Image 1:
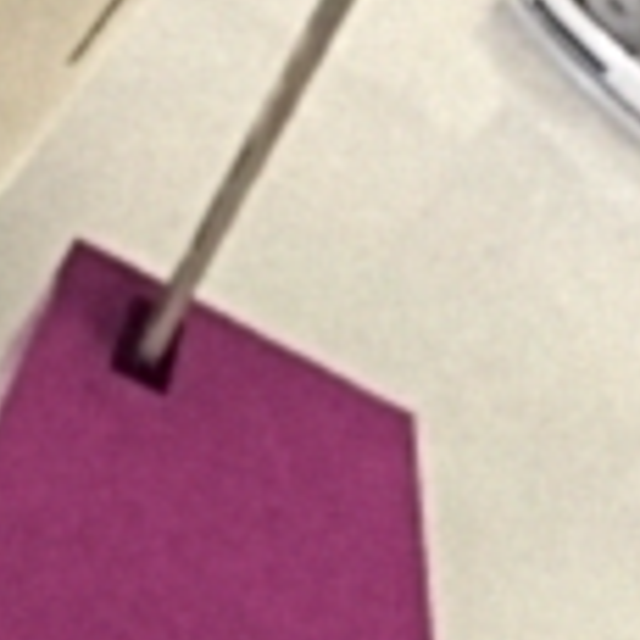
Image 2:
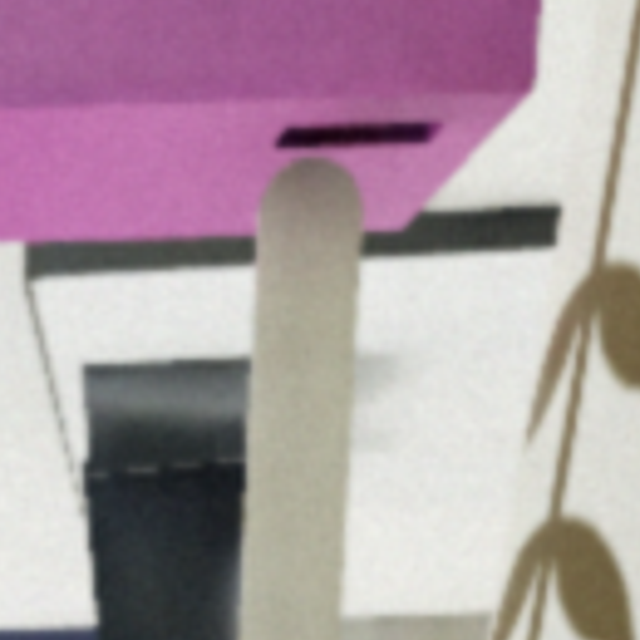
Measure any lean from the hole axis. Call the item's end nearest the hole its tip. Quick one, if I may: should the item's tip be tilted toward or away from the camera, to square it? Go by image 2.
Toward
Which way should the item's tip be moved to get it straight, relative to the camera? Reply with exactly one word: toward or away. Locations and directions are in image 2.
toward
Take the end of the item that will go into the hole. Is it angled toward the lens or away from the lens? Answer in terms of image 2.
Away from the lens
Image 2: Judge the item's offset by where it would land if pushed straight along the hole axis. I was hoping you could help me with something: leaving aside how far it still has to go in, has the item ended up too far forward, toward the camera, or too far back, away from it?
forward
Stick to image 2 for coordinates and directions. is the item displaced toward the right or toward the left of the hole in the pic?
toward the left
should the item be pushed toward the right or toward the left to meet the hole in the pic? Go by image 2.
toward the right
